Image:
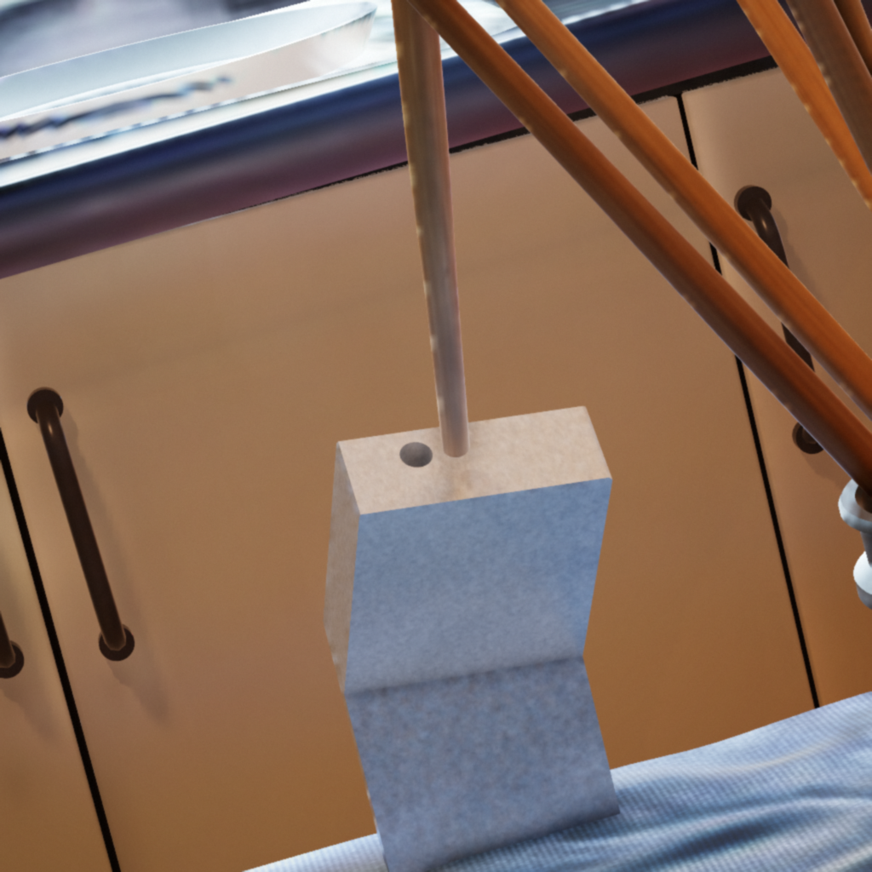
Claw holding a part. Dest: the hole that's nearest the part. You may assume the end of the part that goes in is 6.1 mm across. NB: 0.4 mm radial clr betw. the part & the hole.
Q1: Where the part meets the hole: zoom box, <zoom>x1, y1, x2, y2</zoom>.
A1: <zoom>390, 350, 560, 520</zoom>
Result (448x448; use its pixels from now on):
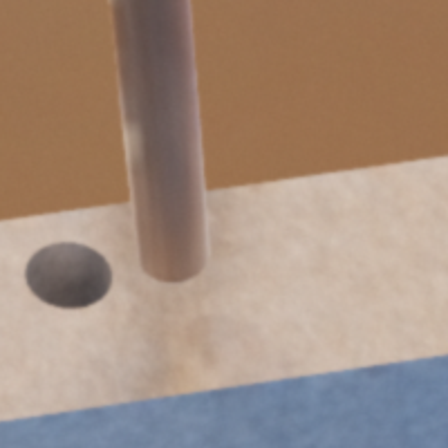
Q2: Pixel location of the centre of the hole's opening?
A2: [68, 275]
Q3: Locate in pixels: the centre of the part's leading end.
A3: [174, 262]
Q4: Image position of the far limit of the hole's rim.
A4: [72, 242]
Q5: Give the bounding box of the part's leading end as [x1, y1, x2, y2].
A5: [138, 232, 210, 292]
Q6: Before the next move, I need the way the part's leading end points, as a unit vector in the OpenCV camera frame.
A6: [0.06, 0.57, 0.82]
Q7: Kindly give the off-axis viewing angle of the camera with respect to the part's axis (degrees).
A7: 34.6°
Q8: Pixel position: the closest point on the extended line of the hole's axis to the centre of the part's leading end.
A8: [72, 239]
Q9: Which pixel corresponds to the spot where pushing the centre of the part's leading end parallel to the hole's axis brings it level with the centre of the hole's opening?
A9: [170, 298]
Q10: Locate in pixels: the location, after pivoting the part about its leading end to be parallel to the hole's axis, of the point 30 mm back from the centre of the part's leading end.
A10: [204, 5]
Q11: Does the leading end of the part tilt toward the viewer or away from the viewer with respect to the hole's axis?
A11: away
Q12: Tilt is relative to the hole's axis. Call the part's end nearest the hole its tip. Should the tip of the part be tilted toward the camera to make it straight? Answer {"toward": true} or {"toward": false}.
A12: {"toward": true}
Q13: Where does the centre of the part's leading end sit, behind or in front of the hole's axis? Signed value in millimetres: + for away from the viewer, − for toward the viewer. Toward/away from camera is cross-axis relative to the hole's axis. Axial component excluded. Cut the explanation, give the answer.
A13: -1.2
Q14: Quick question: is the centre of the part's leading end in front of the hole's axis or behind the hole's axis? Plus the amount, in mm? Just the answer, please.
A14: in front, 1.2 mm
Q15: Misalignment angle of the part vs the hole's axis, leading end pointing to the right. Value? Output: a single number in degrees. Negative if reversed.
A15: 6.9
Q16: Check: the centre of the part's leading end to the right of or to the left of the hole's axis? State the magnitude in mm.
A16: right, 8.1 mm
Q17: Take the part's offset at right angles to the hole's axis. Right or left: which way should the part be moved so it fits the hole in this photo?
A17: left
